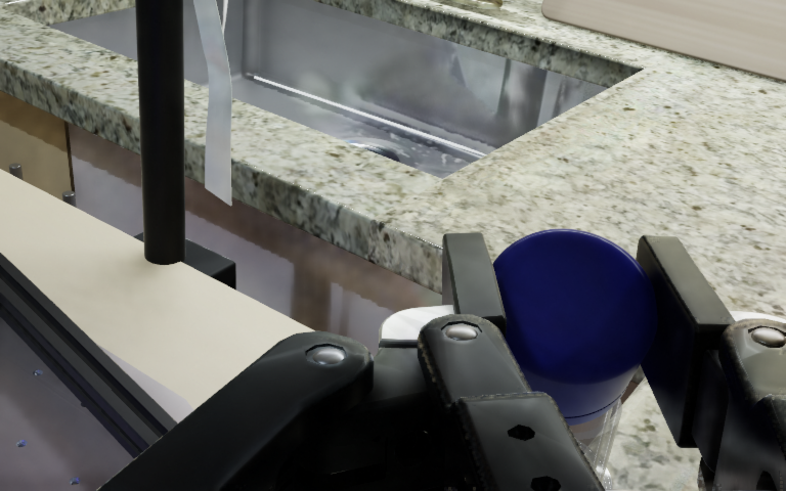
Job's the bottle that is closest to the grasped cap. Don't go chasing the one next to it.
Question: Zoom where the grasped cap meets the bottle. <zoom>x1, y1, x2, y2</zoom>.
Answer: <zoom>340, 121, 710, 491</zoom>
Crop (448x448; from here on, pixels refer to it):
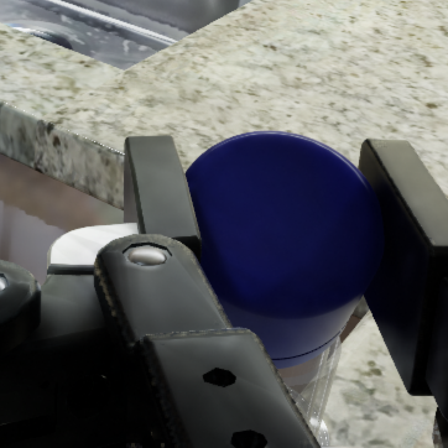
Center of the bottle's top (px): [261, 331]
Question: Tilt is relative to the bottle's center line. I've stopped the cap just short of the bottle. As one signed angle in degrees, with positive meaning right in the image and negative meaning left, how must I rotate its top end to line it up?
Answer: -4°
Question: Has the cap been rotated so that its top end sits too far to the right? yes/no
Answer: yes
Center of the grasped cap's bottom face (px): [257, 280]
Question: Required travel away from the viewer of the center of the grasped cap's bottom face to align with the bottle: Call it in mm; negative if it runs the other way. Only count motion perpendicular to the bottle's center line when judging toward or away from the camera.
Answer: -1.7
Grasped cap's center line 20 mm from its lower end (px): [279, 217]
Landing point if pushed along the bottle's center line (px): [248, 322]
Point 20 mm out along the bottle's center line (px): [284, 227]
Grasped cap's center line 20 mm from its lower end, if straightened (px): [280, 171]
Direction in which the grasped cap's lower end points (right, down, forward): [-0.01, 0.55, 0.84]
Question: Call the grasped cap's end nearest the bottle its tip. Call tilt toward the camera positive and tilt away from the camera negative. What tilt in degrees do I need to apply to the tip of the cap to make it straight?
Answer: +27°
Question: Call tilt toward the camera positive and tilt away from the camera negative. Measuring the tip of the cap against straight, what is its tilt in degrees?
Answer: -27°
